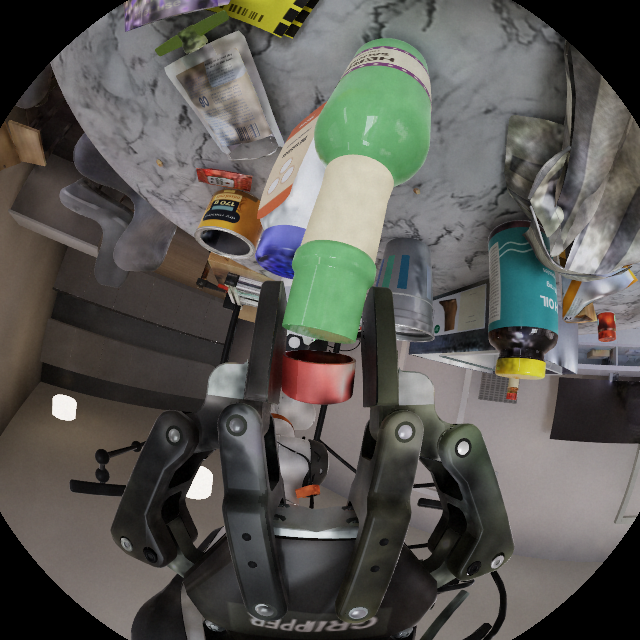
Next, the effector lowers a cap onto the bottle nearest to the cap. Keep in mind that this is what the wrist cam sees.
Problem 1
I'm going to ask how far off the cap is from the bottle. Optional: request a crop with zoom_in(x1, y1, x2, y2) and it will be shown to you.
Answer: zoom_in(230, 310, 380, 460)
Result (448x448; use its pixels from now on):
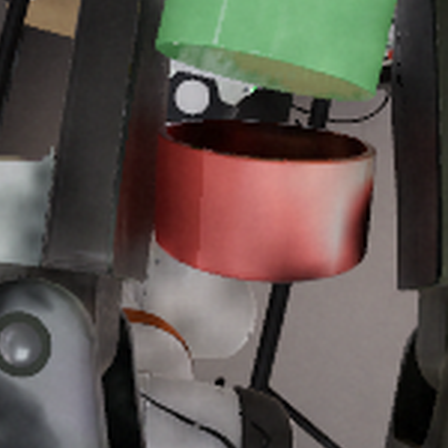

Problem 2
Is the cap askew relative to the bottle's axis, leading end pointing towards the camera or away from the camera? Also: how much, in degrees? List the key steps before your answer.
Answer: If it were straight, the cap would be seen about 87° from end-on
It's seen about 100° from end-on
Its tail end leans 100 - 87 = 13° away from the camera, so its leading end points towards the camera
=> 13° towards

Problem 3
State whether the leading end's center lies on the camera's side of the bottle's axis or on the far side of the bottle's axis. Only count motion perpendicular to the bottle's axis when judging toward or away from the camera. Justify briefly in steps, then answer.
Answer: Leading end at (267, 138), bottle at (263, 75)
Gap along the axis ≈ 5.0 mm
Pushed straight on, it lands at (277, 94)
Its miss has a component of 15.7 px away from the camera
Scale that way ≈ 1.15 px/mm
Offset = 15.7 / 1.15 = 13.7 mm
=> far side

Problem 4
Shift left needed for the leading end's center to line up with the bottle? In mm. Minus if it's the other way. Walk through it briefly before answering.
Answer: Leading end at (267, 138), bottle at (263, 75)
Gap along the axis ≈ 5.0 mm
Pushed straight on, it lands at (277, 94)
Its miss has a component of 17.1 px right
Scale that way ≈ 9.7 px/mm
Offset = 17.1 / 9.7 = 1.8 mm
=> 1.8

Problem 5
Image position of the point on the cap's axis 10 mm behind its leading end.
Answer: (259, 224)

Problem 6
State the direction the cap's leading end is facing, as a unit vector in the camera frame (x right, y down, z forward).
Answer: [0.09, -1.00, -0.04]

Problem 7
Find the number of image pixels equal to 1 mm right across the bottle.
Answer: 10.6
